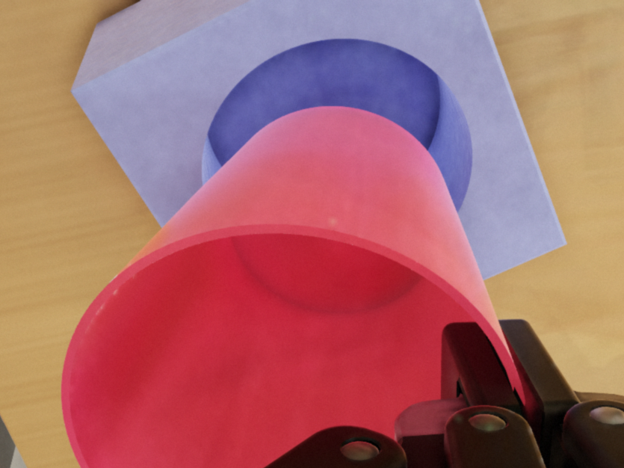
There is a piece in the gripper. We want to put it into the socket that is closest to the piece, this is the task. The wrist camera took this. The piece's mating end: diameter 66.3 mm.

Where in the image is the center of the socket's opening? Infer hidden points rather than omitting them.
[338, 172]
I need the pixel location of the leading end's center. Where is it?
[335, 215]
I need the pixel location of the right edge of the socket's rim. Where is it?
[471, 140]
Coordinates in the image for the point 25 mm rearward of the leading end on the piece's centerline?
[325, 263]
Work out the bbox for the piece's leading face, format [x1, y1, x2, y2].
[222, 105, 449, 311]
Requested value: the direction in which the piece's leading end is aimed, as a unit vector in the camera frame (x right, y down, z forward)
[0.09, -0.50, 0.86]
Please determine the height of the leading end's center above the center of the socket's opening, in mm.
6.1
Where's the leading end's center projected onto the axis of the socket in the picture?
[341, 183]
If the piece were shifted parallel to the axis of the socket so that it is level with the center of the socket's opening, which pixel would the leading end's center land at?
[333, 203]
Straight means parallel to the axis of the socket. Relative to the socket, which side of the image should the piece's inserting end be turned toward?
Left
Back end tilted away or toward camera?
toward
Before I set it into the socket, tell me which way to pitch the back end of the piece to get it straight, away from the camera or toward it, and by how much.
Away from the camera by 5°
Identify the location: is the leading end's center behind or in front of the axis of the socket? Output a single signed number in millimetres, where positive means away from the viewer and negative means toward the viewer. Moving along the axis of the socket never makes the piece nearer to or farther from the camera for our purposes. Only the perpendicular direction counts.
8.1
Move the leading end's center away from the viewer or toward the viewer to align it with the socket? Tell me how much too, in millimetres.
8.1 mm toward
